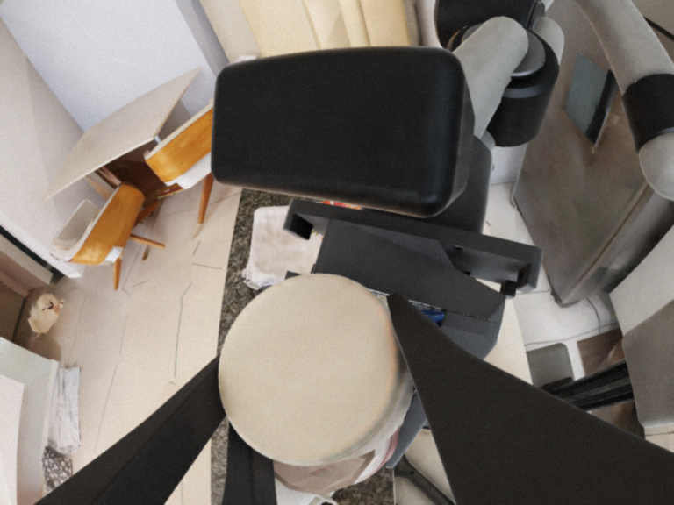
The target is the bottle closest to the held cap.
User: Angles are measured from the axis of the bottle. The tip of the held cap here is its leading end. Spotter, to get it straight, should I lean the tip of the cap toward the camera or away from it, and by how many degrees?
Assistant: Away from the camera, 4°
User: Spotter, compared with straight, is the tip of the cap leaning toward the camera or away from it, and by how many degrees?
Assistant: Toward the camera, 4°
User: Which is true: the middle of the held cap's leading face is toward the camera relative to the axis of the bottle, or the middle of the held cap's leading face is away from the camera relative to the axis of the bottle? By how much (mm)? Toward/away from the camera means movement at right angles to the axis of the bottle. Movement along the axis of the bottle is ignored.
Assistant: Toward, 3.9 mm
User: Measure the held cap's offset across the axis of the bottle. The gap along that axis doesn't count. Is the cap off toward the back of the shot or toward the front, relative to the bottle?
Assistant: Toward the front
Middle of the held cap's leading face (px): (334, 382)
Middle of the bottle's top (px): (311, 433)
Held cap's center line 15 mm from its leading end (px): (311, 370)
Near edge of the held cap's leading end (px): (413, 394)
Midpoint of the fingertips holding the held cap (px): (318, 338)
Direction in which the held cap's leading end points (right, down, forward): [0.31, 0.53, 0.79]
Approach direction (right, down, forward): [0.24, 0.52, 0.82]
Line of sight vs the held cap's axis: 21°
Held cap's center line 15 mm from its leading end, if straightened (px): (316, 371)
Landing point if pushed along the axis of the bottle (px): (338, 384)
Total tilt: 4°
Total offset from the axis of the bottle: 15.1 mm
